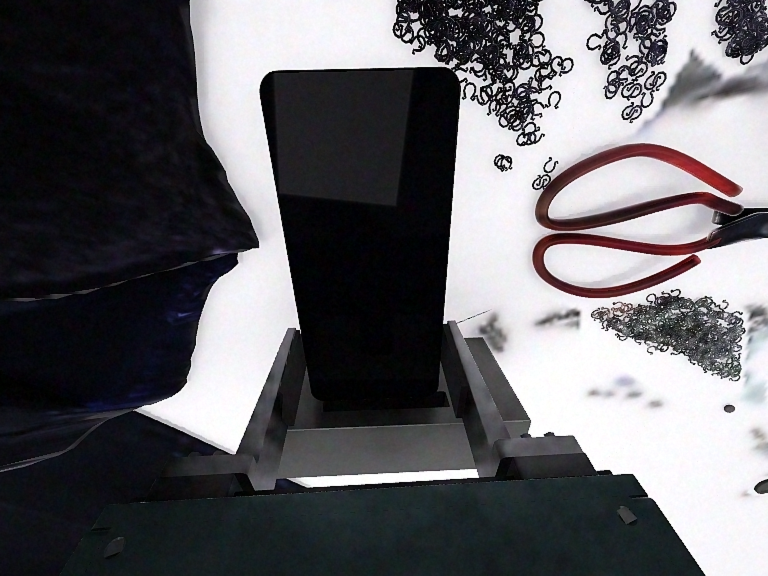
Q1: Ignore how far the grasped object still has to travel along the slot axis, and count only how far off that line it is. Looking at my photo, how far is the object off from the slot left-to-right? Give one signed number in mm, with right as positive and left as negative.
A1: -5.6 mm
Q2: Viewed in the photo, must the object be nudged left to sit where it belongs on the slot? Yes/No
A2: No
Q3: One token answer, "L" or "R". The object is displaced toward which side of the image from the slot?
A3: L
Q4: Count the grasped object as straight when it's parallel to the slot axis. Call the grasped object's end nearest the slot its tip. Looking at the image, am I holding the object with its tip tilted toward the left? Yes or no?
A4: No
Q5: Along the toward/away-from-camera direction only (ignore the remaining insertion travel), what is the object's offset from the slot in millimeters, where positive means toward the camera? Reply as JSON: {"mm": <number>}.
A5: {"mm": -5.5}
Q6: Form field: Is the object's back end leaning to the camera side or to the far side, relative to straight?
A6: The back end leans 1.9° to the camera side.
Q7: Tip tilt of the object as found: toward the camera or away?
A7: As found, the tip is tilted 1.9° away from the camera.
